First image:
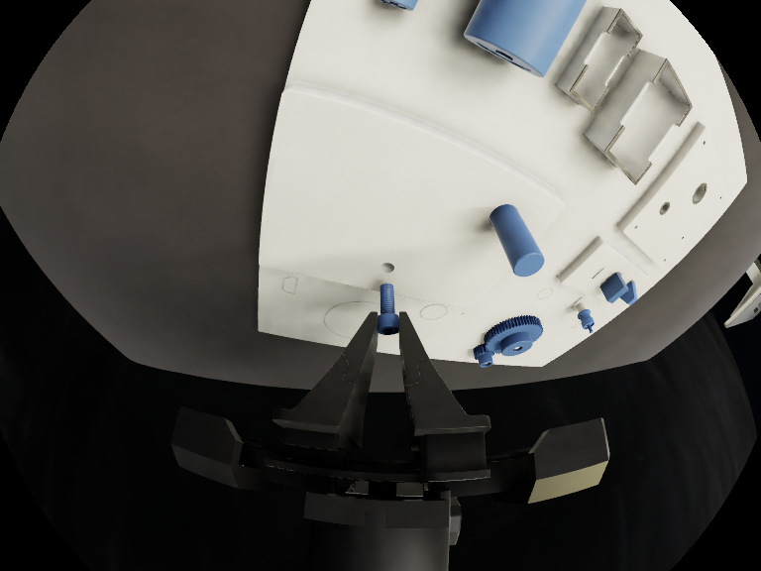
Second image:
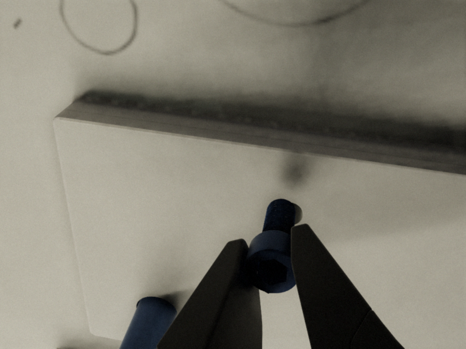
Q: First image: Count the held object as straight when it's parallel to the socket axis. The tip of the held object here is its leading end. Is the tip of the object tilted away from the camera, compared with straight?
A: No
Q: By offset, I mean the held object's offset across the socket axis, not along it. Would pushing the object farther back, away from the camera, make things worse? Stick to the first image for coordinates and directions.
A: Yes
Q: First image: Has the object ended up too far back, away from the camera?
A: Yes
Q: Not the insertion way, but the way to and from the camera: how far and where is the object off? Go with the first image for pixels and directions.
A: 8 mm too far from the camera
